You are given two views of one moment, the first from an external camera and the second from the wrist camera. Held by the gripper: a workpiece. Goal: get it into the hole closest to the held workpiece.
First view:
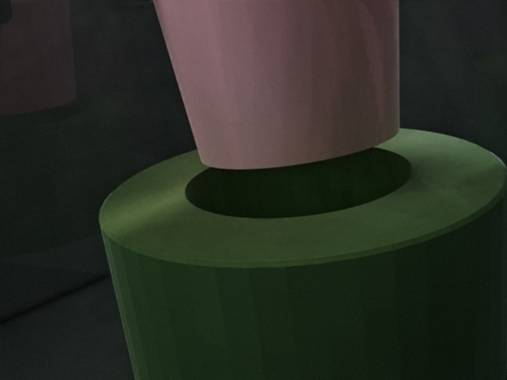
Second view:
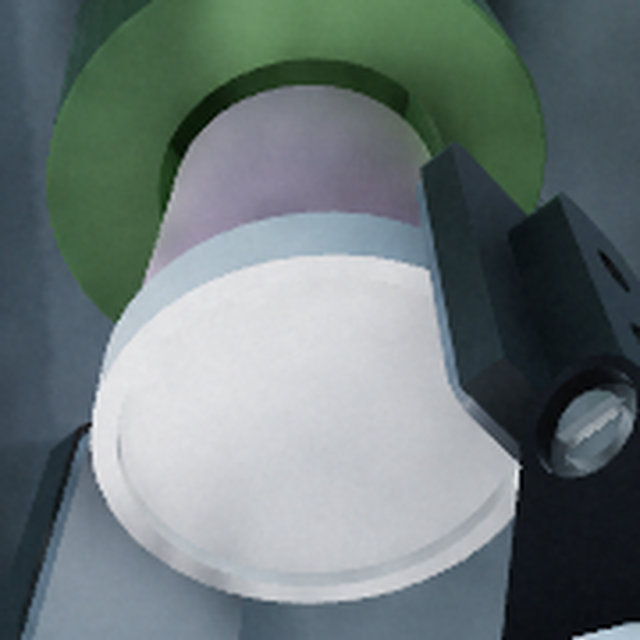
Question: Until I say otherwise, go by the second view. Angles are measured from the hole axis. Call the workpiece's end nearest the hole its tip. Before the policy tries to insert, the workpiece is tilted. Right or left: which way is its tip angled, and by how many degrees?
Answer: Right, 4 degrees
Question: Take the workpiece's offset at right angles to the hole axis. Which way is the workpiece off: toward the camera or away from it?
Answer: Toward the camera, 2.1 mm.
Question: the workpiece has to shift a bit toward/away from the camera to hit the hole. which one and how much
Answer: away, 2.1 mm
